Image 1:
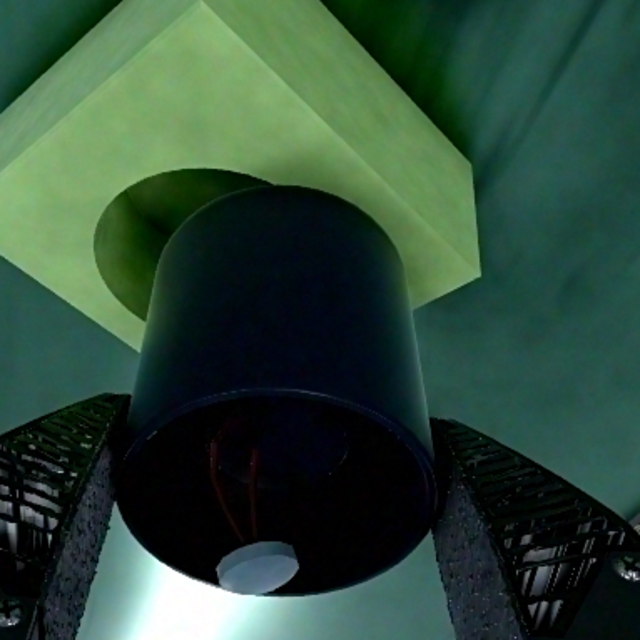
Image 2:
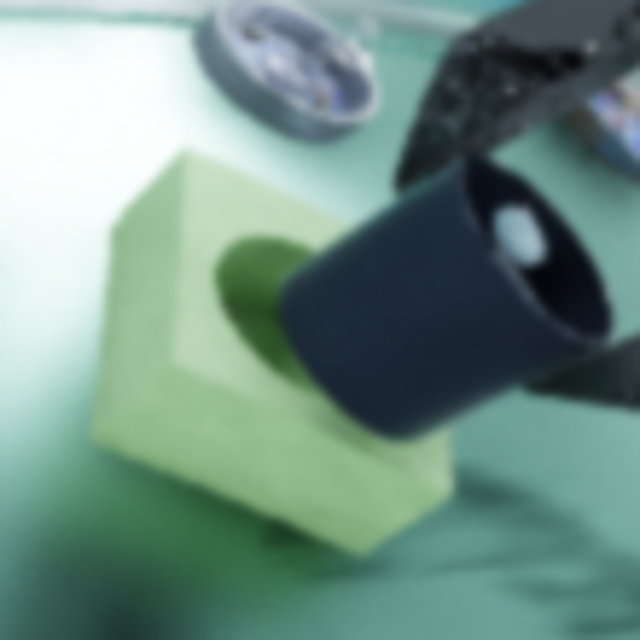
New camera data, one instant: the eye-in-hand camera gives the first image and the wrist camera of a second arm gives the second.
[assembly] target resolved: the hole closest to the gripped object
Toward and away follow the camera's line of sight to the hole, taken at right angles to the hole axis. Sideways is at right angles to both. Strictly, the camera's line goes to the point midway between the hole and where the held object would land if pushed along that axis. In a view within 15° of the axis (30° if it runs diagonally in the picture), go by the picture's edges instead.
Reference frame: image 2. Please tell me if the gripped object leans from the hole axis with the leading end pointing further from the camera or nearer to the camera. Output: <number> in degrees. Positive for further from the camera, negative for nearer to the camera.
-7

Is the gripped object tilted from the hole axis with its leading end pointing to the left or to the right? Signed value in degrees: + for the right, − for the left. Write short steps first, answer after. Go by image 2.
Leading end at (355, 355)
50 mm back along its center line: (487, 277)
If it were straight, that would be at (467, 270)
The difference has a component of 18.8 px to the right
At about 3.75 px/mm, that's 18.8 / 3.75 = 5.0 mm
Its rear end leans asin(5.0 / 50) = 6° that way, so its leading end points to the left
Answer: -6

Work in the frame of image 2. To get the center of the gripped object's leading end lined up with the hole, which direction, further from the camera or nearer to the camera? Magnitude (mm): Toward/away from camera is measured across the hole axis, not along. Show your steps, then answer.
Image 2: leading end at (355, 355), hole at (311, 318)
Image 1: leading end at (280, 287), hole at (215, 265)
Let g be the gap along the axis, d the offset away from image 2's camera, and s the offset to the right in image 2
s ≈ 16.5 mm
In image 2 it looks 1.2 mm out along the axis: 0.8 g + 0.6 d - 0.01 s = 1.2
In image 1 it looks 2.2 mm out along the axis: 0.72 g - 0.65 d - 0.26 s = 2.2
Solving: g = 5.0 mm, d = -4.4 mm
Answer: 4.4 mm further
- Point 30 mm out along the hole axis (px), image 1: (198, 355)
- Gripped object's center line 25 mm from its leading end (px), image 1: (278, 353)
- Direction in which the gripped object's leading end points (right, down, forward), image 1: [0.05, -0.62, 0.78]
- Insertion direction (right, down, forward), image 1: [0.12, -0.73, 0.68]
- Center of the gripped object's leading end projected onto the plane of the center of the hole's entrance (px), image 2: (345, 363)
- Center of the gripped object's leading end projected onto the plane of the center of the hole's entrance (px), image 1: (281, 273)

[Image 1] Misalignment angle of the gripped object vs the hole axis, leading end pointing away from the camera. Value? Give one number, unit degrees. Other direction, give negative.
9

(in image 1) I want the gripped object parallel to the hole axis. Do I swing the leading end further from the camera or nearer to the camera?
Nearer

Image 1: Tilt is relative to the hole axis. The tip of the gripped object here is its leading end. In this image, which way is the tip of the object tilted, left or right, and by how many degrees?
Left, 3 degrees

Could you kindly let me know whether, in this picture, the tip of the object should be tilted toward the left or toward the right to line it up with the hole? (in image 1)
The tip should be tilted toward the right.
